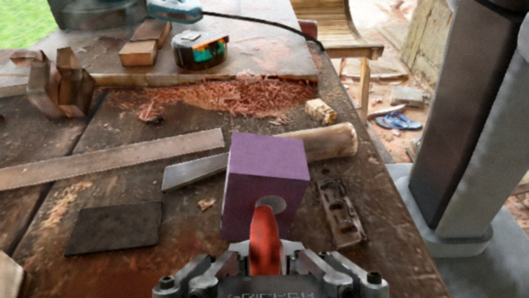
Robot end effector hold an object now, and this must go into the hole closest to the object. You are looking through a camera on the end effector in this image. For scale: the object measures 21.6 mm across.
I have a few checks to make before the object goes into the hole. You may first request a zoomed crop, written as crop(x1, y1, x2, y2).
crop(200, 158, 340, 298)
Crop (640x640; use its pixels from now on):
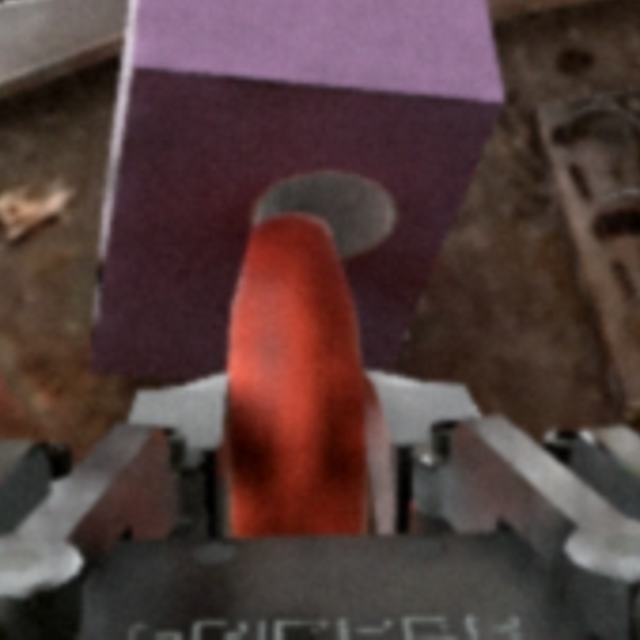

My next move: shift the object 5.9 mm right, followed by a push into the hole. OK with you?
No. Tilt the object's rear end 7 degrees to the near side, pivoting on its leading end. Then make that move, and push it straight in.

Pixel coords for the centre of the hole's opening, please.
(323, 218)

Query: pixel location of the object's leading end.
(291, 232)

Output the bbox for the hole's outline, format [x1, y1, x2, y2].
[254, 174, 393, 258]

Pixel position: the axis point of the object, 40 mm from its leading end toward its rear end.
(297, 460)

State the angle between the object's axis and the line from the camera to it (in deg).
61 degrees

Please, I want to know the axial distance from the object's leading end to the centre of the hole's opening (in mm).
2.8 mm

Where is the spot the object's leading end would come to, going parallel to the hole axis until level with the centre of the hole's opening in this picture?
(290, 219)
